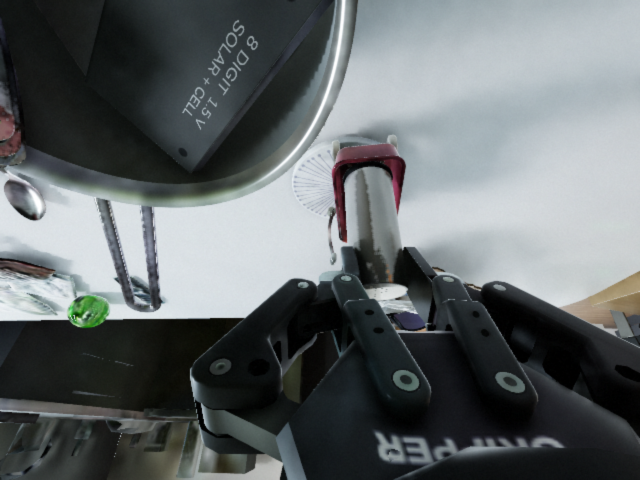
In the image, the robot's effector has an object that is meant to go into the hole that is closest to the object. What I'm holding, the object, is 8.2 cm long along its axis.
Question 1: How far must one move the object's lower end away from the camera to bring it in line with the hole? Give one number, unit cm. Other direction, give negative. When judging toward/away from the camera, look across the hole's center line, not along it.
3.50
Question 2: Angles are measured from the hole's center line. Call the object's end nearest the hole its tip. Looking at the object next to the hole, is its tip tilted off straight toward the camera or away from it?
Its tip is tilted off toward the camera.
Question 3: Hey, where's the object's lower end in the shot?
(367, 178)
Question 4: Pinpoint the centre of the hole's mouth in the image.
(367, 208)
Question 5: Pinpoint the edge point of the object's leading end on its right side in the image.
(392, 174)
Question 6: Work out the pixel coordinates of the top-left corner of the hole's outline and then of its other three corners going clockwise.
(334, 164), (404, 158), (391, 239), (342, 242)
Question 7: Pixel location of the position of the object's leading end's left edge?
(342, 181)
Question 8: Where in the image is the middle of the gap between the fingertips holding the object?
(376, 261)
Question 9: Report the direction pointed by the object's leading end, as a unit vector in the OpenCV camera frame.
[0.00, -0.88, 0.48]
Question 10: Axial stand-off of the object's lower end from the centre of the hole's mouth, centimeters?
0.17 cm
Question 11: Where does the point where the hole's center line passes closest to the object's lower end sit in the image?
(367, 209)
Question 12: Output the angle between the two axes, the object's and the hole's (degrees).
4°
